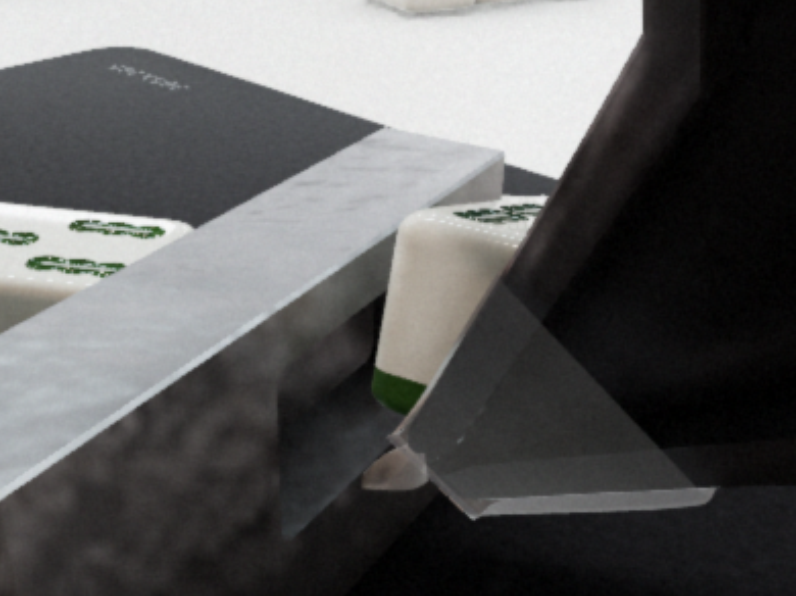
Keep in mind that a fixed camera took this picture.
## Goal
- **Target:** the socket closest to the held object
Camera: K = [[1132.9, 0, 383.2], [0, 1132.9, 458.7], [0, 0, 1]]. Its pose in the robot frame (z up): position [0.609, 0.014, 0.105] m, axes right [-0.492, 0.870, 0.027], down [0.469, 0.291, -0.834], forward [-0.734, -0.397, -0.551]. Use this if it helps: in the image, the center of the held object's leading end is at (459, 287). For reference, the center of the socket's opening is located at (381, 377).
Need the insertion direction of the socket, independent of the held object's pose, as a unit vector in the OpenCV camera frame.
[-0.87, -0.29, 0.40]

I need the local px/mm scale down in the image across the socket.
8.0

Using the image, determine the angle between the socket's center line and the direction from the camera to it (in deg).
65

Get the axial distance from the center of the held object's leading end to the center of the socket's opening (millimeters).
5.9

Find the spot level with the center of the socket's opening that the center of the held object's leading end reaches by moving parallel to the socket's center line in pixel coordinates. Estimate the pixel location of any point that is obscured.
(417, 276)

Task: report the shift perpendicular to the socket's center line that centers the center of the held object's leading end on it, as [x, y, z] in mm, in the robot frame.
[8.7, 0.0, -10.3]

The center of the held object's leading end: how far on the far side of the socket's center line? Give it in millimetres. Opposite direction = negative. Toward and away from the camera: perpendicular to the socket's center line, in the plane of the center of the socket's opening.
2.4

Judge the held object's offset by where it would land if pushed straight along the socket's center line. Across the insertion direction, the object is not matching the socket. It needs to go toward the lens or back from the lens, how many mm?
Toward the lens, 2.4 mm.

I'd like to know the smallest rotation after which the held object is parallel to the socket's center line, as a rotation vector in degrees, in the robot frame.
[1, 0, 0]

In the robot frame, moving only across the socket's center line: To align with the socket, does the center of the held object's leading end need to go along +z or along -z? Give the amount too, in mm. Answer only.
10.3 mm -z

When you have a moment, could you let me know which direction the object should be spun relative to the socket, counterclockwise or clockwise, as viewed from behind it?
Counterclockwise

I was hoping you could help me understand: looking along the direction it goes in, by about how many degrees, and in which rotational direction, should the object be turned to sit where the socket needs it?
16° counterclockwise

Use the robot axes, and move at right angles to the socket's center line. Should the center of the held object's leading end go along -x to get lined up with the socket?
No
